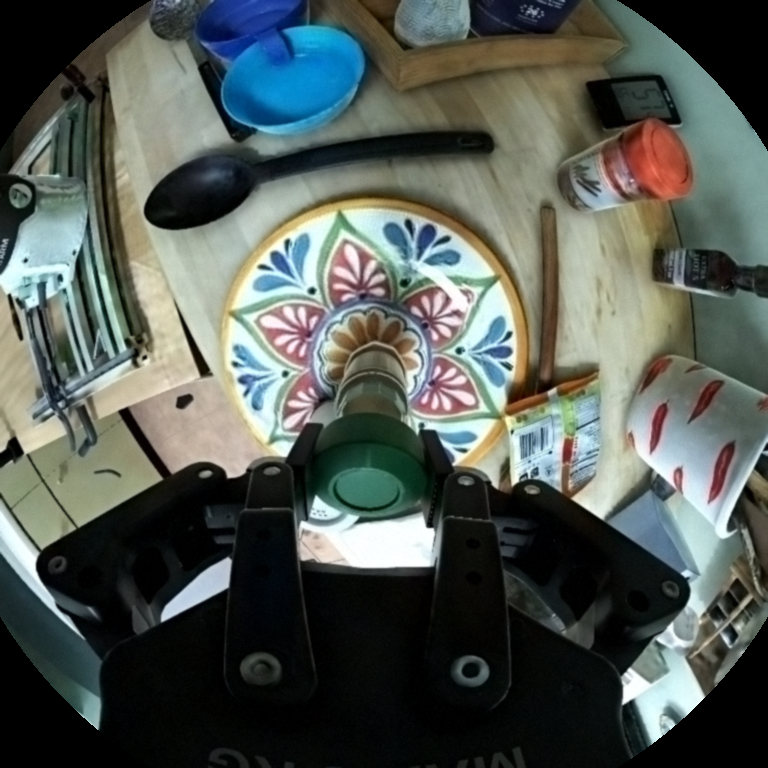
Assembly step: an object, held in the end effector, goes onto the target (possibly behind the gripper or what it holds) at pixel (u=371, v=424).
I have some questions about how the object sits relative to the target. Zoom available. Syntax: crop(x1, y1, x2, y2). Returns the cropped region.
crop(240, 310, 480, 550)
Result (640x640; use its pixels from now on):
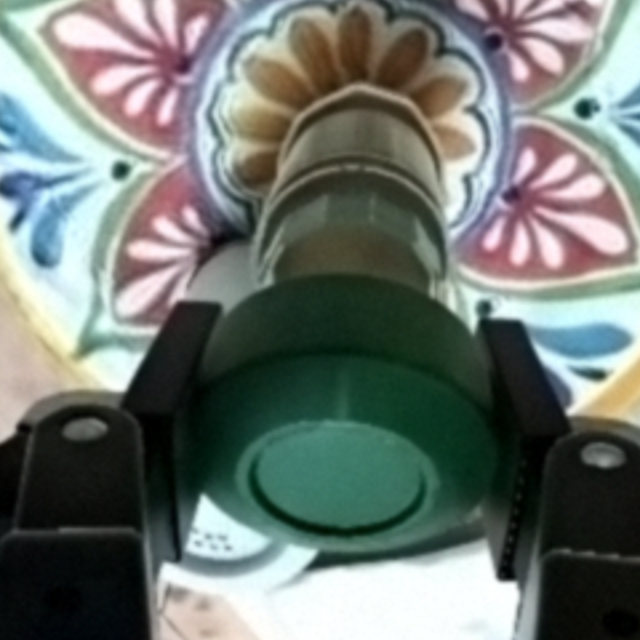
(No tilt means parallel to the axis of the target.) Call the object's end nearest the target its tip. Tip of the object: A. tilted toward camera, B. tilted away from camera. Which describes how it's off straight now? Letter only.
A
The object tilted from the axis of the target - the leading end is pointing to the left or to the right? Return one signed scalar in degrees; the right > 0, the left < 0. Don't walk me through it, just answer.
0.1
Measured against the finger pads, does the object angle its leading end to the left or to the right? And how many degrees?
right, 1.5 degrees
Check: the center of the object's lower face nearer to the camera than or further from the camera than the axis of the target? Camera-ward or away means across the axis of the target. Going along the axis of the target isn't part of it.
nearer
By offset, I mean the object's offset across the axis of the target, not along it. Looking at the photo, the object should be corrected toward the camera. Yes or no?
No
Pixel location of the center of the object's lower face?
x=345, y=384
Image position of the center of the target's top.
x=349, y=304
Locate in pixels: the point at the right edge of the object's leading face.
x=486, y=392
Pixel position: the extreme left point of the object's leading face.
x=204, y=371
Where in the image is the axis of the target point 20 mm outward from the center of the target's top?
x=345, y=360
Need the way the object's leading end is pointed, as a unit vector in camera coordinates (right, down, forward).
[0.02, -0.53, 0.85]
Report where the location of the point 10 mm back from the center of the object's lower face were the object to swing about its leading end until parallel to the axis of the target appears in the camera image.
x=342, y=424
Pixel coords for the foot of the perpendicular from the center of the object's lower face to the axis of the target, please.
x=341, y=414
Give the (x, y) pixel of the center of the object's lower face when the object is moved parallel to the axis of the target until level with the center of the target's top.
x=352, y=278
